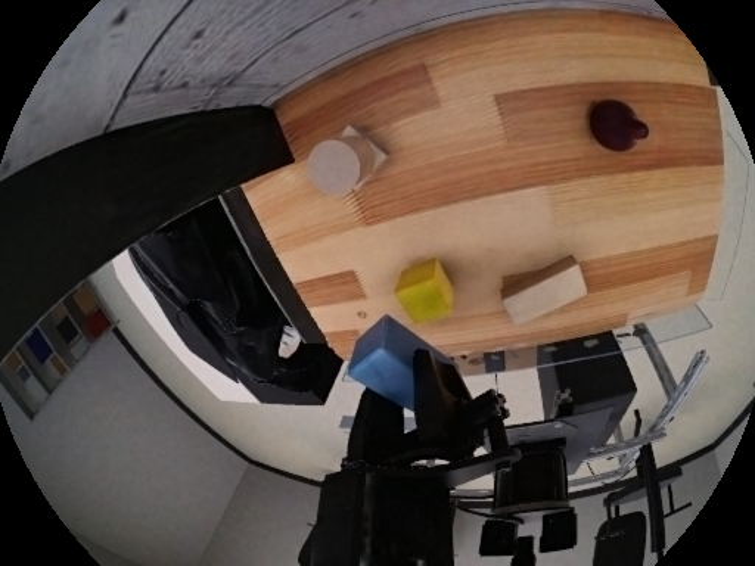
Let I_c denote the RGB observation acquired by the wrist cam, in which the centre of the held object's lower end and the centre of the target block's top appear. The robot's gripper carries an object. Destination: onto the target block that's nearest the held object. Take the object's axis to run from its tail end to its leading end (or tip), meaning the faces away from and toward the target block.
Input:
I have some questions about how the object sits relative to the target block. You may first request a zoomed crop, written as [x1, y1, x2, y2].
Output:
[300, 240, 490, 430]
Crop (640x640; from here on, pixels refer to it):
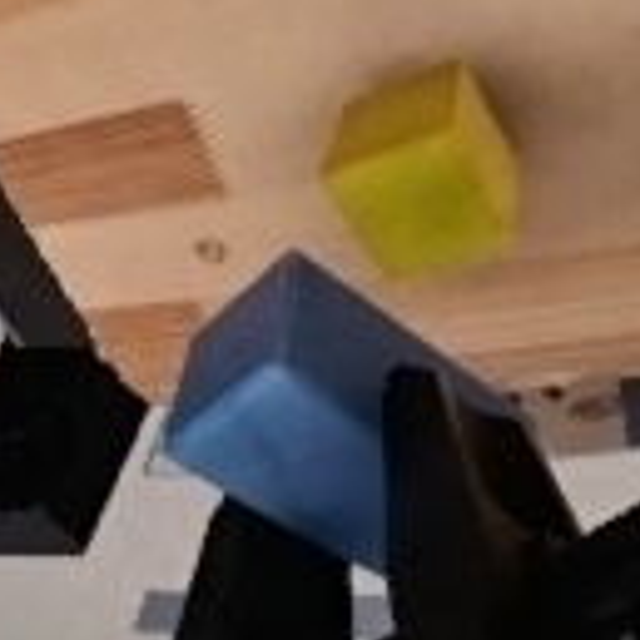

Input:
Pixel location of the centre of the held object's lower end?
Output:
(370, 380)

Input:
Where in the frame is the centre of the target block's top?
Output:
(416, 213)

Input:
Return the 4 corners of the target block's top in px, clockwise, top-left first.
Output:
(314, 177), (448, 128), (514, 248), (386, 287)

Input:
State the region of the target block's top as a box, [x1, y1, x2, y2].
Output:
[314, 128, 514, 287]

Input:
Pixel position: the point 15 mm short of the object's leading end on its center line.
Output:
(367, 443)

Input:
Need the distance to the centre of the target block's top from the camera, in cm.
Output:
18.1 cm

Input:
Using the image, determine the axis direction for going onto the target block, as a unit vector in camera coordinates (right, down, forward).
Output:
[0.25, -0.55, 0.79]

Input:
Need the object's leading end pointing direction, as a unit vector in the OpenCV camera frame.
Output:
[0.12, -0.51, 0.85]

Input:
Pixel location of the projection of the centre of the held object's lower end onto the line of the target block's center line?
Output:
(392, 331)

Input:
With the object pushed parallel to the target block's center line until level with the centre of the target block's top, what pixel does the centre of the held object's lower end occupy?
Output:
(396, 262)

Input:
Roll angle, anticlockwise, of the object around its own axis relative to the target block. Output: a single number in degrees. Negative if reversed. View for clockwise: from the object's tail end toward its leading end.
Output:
19

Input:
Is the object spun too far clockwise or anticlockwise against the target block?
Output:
anticlockwise

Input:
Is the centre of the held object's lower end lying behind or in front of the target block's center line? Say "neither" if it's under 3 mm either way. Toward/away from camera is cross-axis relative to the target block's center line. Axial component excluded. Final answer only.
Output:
Behind

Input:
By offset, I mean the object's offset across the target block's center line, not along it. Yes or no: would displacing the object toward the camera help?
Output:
Yes

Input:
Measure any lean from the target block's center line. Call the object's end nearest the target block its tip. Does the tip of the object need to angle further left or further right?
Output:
Further right

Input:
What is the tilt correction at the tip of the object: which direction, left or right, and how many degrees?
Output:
Right, 7°

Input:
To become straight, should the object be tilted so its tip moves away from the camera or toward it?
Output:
It should be tilted so its tip moves toward the camera.

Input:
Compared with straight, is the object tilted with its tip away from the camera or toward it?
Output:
It's tilted with its tip away from the camera.

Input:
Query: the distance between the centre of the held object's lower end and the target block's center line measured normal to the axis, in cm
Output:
1.38
